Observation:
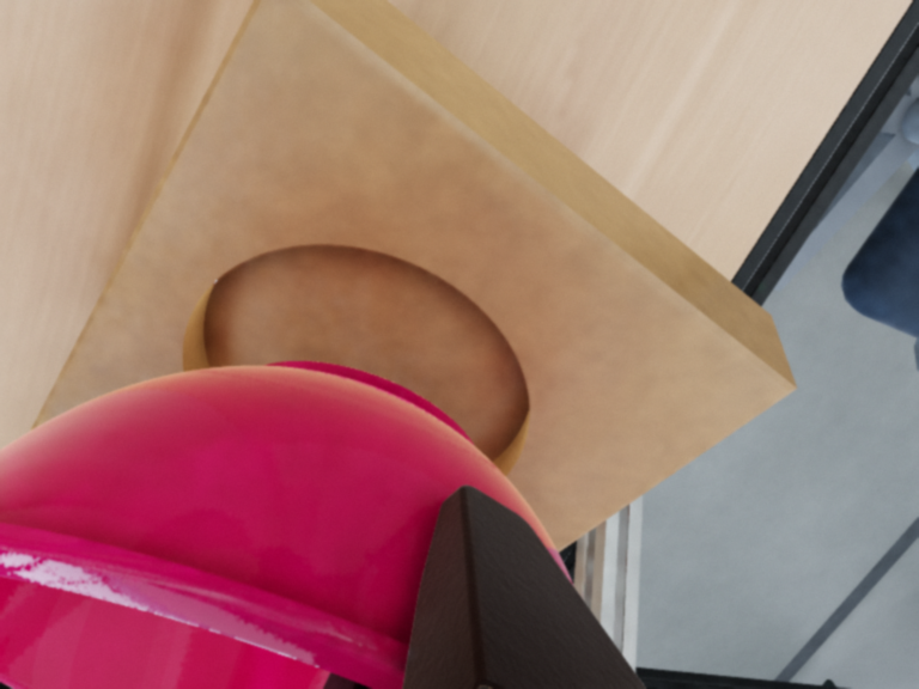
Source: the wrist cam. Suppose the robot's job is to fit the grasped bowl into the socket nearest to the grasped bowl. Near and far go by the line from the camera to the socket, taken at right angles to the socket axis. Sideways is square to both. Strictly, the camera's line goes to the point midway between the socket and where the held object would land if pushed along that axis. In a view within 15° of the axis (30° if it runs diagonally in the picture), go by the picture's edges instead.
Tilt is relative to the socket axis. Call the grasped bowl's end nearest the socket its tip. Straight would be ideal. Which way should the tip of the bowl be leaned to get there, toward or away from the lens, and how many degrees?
Away from the lens, 16°
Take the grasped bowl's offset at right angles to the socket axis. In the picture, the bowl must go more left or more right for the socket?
More left
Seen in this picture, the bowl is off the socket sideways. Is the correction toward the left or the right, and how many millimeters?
Toward the left, 3 mm
